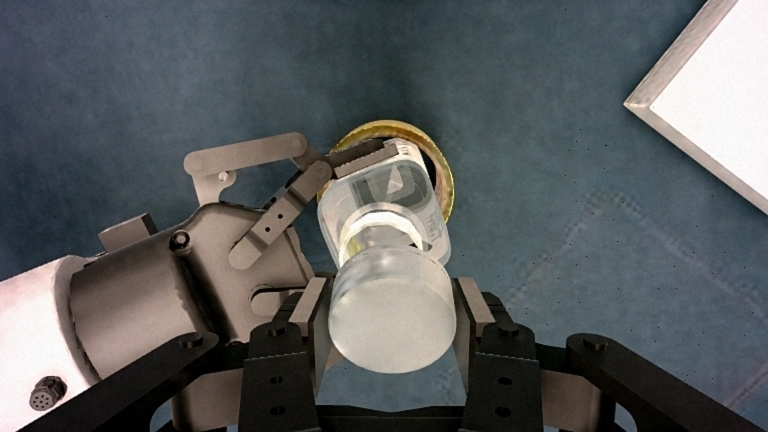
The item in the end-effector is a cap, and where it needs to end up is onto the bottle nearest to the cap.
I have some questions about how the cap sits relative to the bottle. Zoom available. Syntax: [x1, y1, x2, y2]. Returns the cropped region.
[240, 200, 470, 430]
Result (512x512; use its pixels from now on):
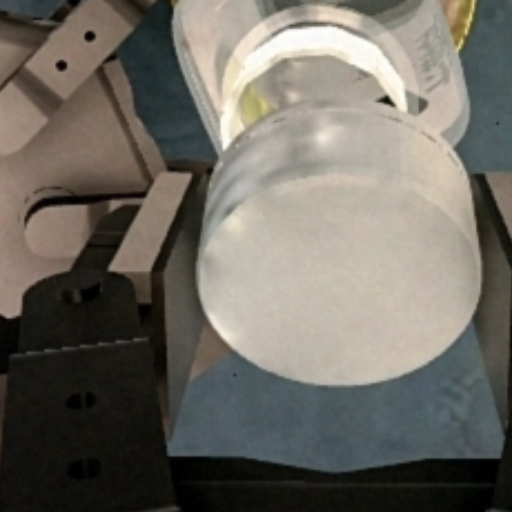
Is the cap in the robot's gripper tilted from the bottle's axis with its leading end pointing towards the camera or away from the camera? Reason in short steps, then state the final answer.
Leading end at (339, 207)
10 mm back along its center line: (338, 250)
If it were straight, that would be at (338, 236)
The difference has a component of 14.9 px away from the camera
At about 6.27 px/mm, that's 14.9 / 6.27 = 2.4 mm
Its back end leans asin(2.4 / 10) = 14° that way, so its leading end points towards the camera
Answer: towards
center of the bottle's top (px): (315, 138)
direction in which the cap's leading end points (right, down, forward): [0.02, -0.48, 0.87]
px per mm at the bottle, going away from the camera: 5.2
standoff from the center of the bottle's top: 29.0 mm
